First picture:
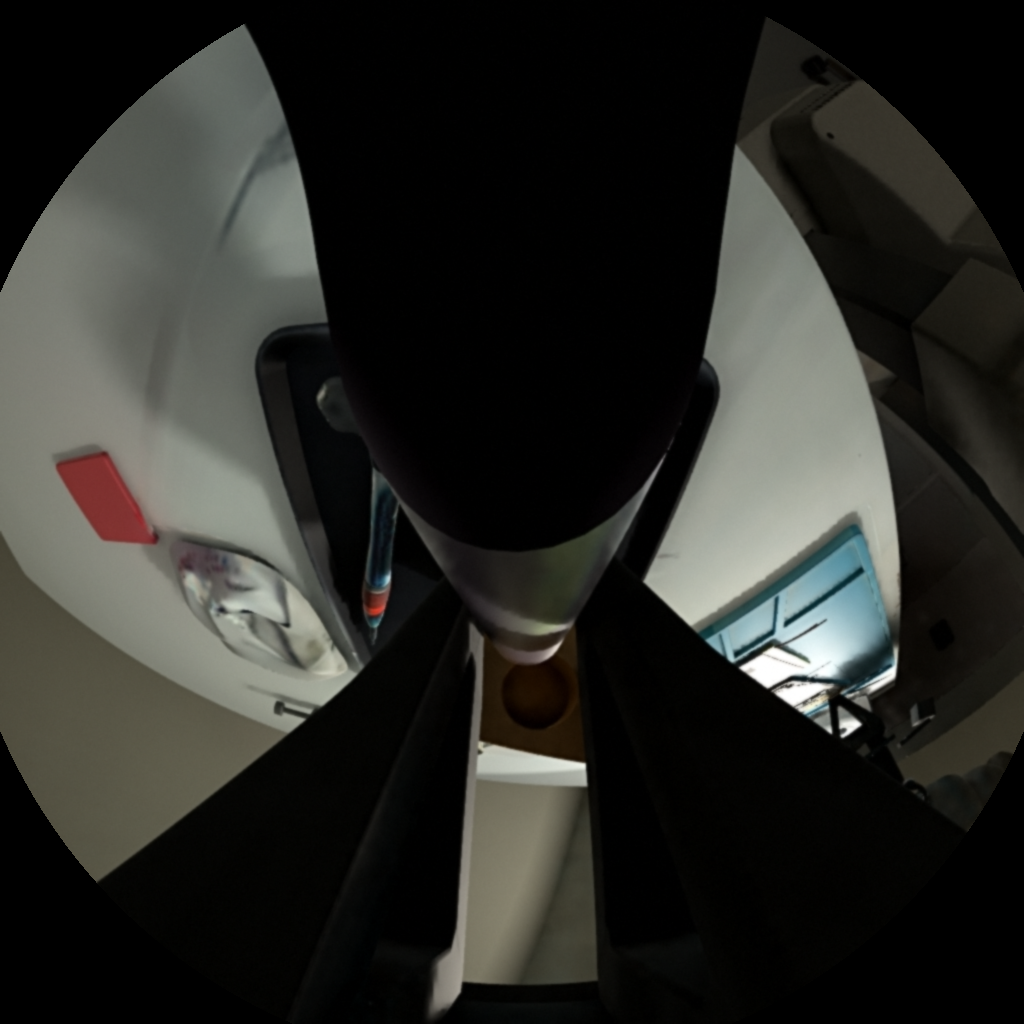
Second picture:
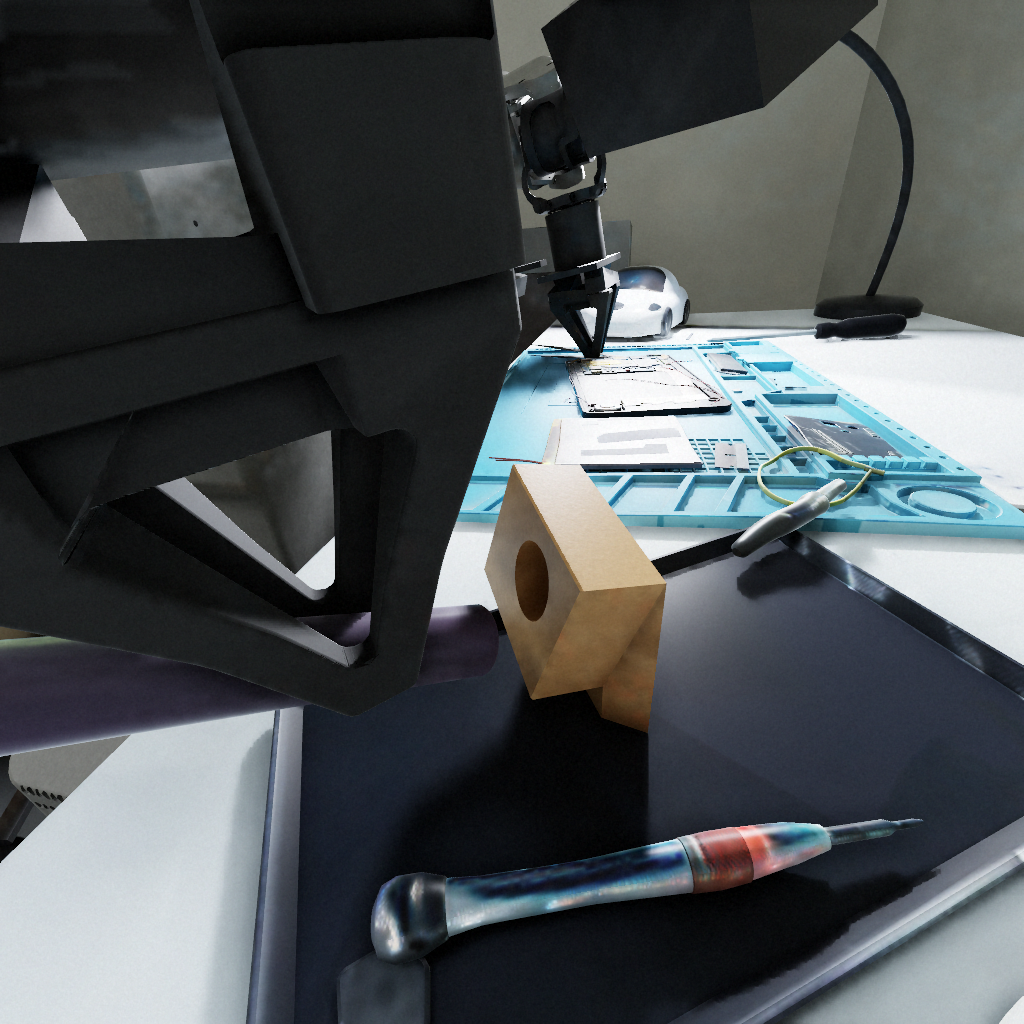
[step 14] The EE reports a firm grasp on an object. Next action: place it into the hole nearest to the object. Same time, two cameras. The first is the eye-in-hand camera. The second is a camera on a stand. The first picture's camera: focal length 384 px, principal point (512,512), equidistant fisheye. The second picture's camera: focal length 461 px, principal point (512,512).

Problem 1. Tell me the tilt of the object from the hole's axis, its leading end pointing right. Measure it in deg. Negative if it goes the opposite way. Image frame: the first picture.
7
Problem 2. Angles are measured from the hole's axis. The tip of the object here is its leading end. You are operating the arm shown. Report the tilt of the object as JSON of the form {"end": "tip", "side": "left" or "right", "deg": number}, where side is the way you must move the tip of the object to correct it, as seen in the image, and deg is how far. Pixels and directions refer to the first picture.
{"end": "tip", "side": "left", "deg": 7}
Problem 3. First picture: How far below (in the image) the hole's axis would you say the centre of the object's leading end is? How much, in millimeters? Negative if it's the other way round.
-13.0
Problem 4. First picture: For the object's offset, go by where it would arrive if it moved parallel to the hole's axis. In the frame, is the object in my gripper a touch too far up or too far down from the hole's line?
up
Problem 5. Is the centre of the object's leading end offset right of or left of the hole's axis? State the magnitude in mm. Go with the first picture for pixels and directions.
left, 4.6 mm
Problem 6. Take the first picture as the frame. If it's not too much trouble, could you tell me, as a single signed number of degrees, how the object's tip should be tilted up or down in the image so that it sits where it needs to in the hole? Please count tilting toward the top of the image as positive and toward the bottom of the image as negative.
-7°
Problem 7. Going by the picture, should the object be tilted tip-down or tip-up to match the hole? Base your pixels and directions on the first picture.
tip-down
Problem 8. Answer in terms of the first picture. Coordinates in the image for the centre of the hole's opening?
(539,689)
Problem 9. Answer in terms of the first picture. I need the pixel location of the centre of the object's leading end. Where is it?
(526,628)
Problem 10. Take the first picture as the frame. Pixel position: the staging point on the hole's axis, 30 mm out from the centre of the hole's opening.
(564,667)
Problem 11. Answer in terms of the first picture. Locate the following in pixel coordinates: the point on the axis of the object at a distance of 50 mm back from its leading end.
(525,551)
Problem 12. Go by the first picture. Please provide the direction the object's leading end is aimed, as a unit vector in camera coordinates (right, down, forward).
[0.04, 0.46, 0.89]
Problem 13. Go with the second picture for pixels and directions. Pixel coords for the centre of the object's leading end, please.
(482,640)
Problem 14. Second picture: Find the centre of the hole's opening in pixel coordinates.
(530,581)
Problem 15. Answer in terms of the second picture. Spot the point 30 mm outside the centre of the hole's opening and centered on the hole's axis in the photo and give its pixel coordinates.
(412,591)
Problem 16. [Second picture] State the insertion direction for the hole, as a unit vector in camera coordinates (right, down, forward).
[0.93, -0.02, 0.38]
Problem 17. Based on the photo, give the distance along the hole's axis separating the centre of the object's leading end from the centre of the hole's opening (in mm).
12.7 mm
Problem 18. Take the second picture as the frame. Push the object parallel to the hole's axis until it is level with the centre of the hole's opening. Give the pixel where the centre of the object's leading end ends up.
(529,633)
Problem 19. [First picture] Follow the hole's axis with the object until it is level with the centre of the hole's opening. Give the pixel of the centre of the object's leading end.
(520,642)
